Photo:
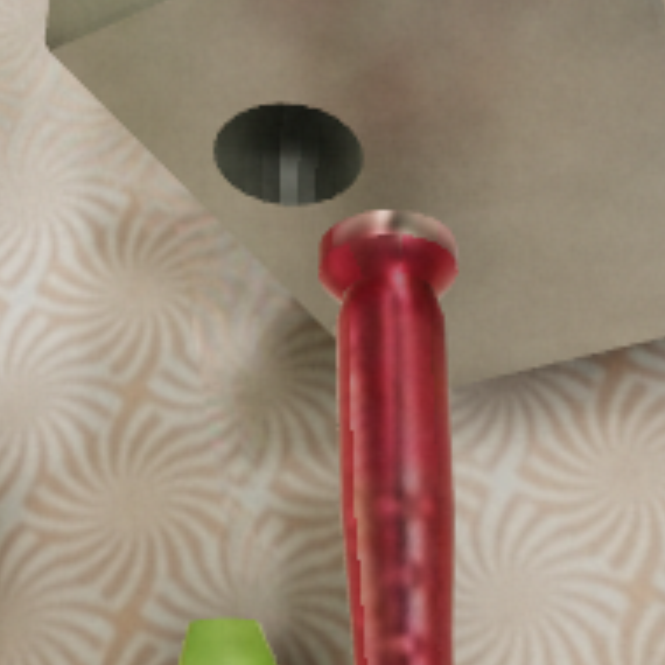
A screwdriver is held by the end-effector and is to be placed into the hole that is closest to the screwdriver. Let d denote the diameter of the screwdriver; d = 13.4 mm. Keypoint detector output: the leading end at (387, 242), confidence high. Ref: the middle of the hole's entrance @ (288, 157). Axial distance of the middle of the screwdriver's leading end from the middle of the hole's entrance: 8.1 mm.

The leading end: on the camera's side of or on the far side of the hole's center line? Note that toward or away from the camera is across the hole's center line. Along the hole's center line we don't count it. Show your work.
Leading end at (387, 242), hole at (288, 157)
Gap along the axis ≈ 8.1 mm
Pushed straight in, it lands at (386, 171)
Its miss has a component of 11.2 px away from the camera
Scale that way ≈ 6.92 px/mm
Offset = 11.2 / 6.92 = 1.6 mm
Answer: Far side
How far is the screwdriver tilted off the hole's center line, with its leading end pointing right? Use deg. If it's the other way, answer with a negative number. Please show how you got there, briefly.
Leading end at (387, 242)
30 mm back along its center line: (398, 535)
If it were straight, that would be at (390, 530)
The difference has a component of 8.8 px right
At about 11.03 px/mm, that's 8.8 / 11.03 = 0.8 mm
Its tail end leans asin(0.8 / 30) = 2° that way, so its leading end points left
Answer: -2
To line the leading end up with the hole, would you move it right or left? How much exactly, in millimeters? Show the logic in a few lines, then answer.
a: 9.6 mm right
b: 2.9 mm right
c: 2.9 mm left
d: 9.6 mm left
Leading end at (387, 242), hole at (288, 157)
Gap along the axis ≈ 8.1 mm
Pushed straight in, it lands at (386, 171)
Its miss has a component of 97.6 px right
Scale that way ≈ 10.18 px/mm
Offset = 97.6 / 10.18 = 9.6 mm
Answer: d
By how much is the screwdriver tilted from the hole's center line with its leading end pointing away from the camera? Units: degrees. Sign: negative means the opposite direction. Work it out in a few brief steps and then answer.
Leading end at (387, 242)
30 mm back along its center line: (398, 535)
If it were straight, that would be at (390, 530)
The difference has a component of 5.9 px away from the camera
At about 4.09 px/mm, that's 5.9 / 4.09 = 1.4 mm
Its tail end leans asin(1.4 / 30) = 3° that way, so its leading end points towards the camera
Answer: -3
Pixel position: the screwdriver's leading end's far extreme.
(384, 279)
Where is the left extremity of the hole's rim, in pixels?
(213, 155)
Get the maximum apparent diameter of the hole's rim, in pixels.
150 px
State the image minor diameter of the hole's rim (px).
102 px
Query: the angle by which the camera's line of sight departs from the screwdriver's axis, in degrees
57°
